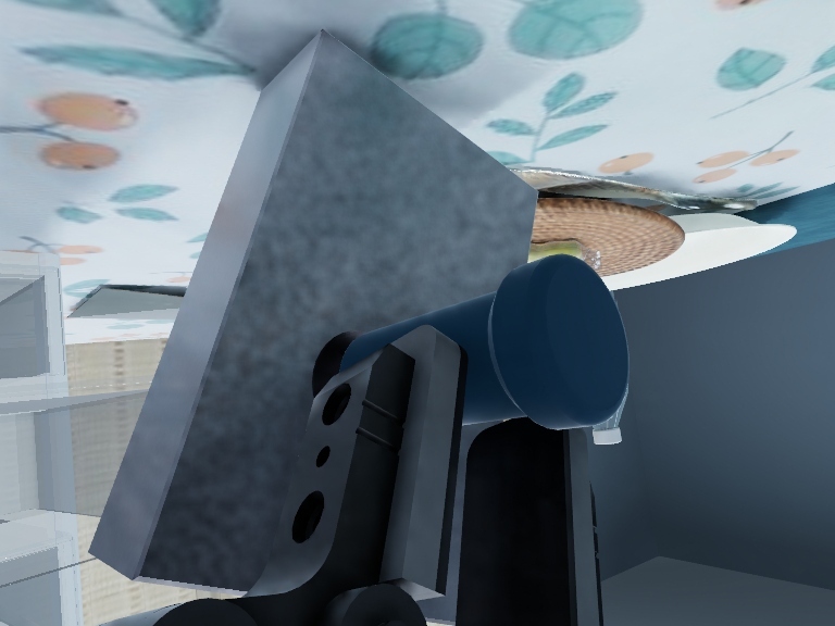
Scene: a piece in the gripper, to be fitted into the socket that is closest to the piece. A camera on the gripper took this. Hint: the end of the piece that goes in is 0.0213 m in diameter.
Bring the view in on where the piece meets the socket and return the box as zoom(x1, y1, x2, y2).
zoom(220, 160, 640, 580)
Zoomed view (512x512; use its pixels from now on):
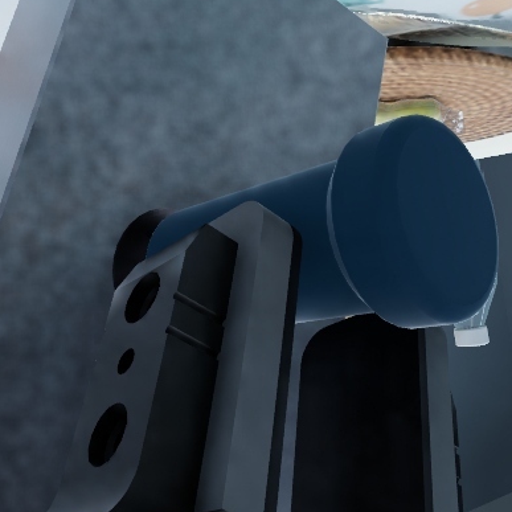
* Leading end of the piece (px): (195, 271)
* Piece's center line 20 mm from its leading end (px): (282, 251)
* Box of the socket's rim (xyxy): [112, 207, 222, 339]
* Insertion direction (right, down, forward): [-0.63, 0.16, 0.76]
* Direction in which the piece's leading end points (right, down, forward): [-0.69, 0.23, 0.68]
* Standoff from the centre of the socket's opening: 7.0 mm
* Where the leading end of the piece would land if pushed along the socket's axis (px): (172, 274)
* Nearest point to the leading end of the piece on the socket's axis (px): (193, 269)

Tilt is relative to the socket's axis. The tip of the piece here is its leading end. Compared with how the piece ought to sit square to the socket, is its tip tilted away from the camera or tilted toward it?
Toward it

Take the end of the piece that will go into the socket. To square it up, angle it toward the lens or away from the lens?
Away from the lens

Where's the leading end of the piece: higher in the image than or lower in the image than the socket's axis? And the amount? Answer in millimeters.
0.4 mm lower
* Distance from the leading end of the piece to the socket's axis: 0.5 mm
